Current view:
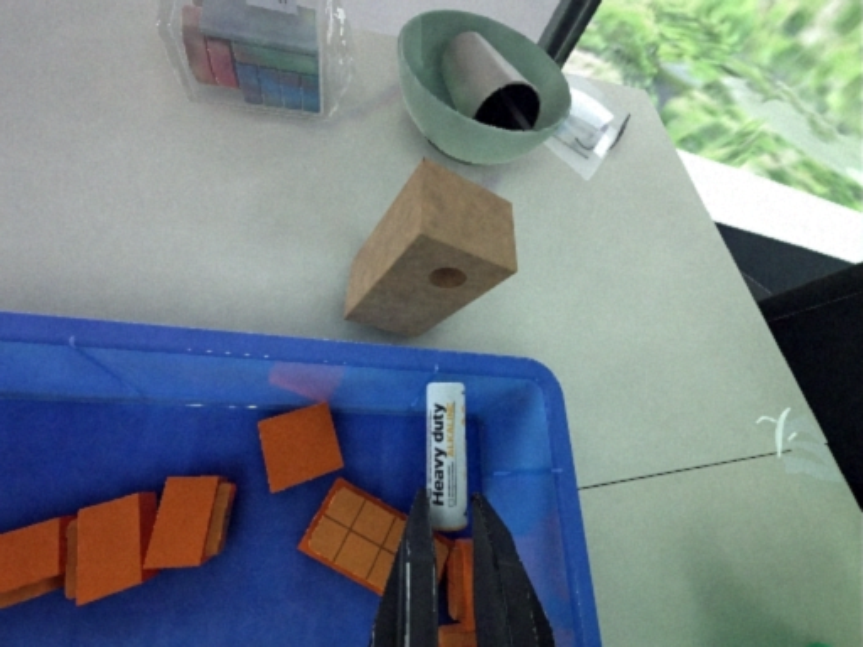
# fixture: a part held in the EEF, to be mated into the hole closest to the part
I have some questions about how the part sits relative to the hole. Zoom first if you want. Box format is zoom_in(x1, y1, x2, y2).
zoom_in(270, 250, 650, 630)
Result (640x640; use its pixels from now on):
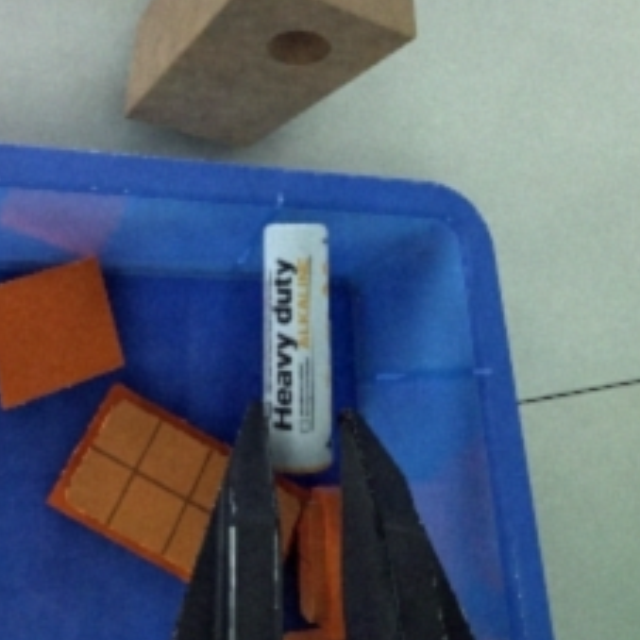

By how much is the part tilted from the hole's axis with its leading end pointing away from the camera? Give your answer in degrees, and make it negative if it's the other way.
-11

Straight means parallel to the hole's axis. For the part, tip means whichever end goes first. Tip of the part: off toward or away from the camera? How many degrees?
Toward, 11°

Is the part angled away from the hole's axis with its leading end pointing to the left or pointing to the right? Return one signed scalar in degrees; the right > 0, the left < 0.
-1

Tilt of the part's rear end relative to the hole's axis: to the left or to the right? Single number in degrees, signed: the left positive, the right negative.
-1
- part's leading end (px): (295, 225)
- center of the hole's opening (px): (298, 48)
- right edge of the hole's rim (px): (330, 48)
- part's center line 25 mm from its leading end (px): (296, 341)
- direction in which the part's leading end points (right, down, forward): [0.00, -0.97, 0.24]
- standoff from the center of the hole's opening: 49 mm
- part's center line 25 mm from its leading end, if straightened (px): (294, 342)
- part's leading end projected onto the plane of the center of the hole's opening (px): (297, 44)
